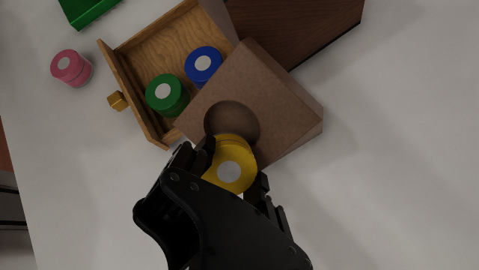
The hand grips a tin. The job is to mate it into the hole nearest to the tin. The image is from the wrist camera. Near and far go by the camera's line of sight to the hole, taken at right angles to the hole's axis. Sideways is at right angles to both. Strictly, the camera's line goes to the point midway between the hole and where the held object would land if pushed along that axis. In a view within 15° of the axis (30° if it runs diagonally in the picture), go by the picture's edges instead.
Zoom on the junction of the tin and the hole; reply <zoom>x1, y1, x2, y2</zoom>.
<zoom>160, 90, 310, 240</zoom>
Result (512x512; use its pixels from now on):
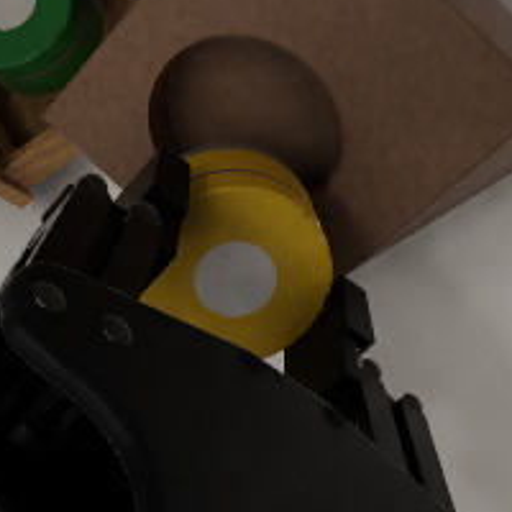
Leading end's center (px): (225,224)
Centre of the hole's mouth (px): (243,131)
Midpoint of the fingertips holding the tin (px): (239,255)
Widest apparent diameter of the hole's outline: 204 px
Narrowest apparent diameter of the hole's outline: 176 px
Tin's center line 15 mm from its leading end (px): (230,253)
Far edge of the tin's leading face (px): (184,294)
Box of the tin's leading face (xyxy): [138, 142, 310, 302]
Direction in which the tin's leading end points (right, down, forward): [-0.11, -0.33, 0.94]
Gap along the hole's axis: 8.3 mm
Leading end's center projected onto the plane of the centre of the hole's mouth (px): (237,207)
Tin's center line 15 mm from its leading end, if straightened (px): (202,259)

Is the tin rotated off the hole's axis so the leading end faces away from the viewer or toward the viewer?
Away

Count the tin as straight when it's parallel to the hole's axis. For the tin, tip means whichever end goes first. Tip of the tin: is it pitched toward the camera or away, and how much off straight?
Away, 18°

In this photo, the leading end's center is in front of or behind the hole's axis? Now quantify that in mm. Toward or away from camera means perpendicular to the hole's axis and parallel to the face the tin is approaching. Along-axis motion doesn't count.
16.8 mm behind

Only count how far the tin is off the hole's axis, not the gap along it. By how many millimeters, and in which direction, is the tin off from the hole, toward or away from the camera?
16.8 mm away from the camera

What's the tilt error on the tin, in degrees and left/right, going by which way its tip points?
15° left

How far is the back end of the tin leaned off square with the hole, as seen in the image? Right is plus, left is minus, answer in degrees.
15°
